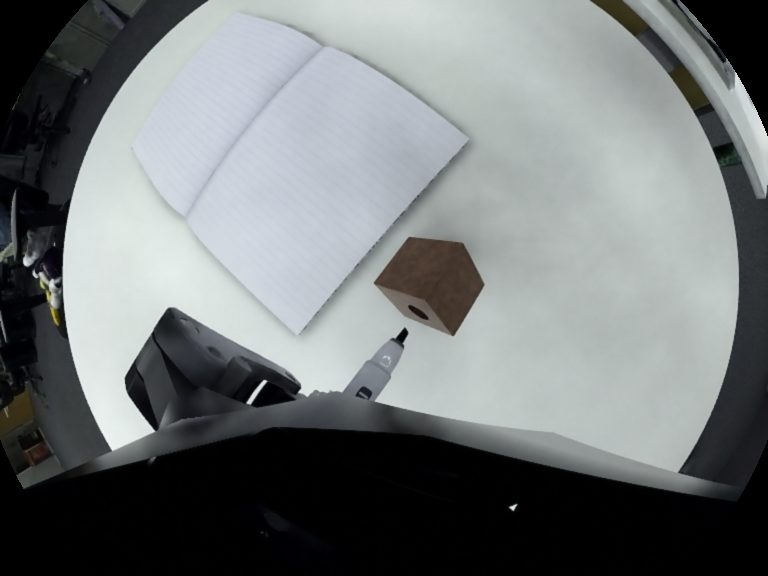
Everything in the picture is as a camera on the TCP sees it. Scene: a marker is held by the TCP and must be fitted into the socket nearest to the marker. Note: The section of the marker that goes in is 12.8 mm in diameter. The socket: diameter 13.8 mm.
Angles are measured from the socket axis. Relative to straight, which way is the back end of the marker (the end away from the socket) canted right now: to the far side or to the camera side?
Camera side

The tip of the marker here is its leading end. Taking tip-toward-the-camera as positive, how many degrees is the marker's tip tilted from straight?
-5.1 degrees
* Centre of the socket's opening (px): [418, 312]
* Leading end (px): [407, 329]
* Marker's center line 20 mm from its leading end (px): [386, 358]
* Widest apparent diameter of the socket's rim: 25 px
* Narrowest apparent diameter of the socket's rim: 6 px
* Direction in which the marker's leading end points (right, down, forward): [0.58, -0.74, 0.34]
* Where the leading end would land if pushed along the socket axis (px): [417, 314]
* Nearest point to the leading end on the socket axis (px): [407, 328]
